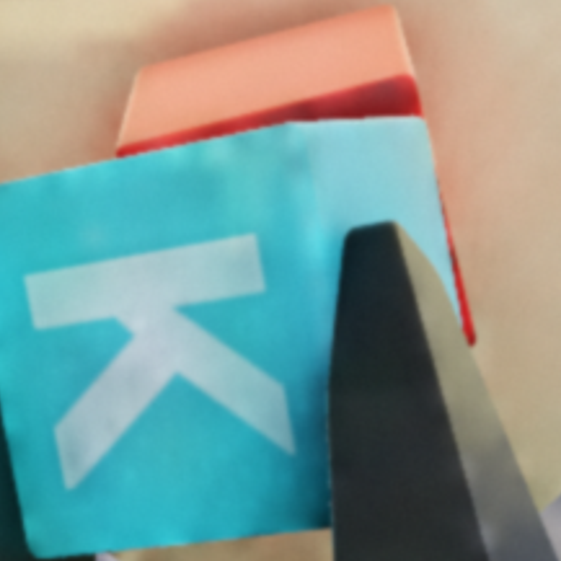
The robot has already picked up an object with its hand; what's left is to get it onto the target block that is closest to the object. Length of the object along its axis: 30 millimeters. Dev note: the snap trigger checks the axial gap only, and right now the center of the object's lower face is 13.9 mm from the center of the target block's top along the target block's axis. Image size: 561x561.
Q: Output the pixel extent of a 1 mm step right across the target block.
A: 10.3
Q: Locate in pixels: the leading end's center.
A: (304, 305)
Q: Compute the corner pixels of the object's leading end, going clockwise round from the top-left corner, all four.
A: (133, 173), (427, 113), (486, 444), (192, 480)
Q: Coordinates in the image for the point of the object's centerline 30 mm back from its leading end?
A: (157, 352)
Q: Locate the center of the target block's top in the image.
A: (299, 253)
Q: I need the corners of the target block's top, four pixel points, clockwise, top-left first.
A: (108, 150), (413, 70), (481, 351), (195, 420)
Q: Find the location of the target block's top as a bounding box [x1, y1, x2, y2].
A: [108, 70, 481, 420]
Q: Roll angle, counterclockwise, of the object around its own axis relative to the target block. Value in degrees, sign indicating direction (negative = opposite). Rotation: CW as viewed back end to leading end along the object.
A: -1
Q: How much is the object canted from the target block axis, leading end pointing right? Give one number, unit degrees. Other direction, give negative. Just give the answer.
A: 22
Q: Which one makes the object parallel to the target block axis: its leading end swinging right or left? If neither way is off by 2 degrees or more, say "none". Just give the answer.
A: left
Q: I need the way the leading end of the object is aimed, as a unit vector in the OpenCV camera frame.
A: [0.38, -0.14, 0.91]
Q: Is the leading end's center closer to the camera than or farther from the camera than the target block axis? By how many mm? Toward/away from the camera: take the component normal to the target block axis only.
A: closer, 0.3 mm
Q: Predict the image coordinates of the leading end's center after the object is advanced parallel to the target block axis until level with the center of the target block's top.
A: (302, 250)
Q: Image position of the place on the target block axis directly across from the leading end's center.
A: (301, 308)
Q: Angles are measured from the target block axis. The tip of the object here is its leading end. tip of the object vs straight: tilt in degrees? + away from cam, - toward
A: +16°
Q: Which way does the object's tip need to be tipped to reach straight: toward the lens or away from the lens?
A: Toward the lens, by 16°.
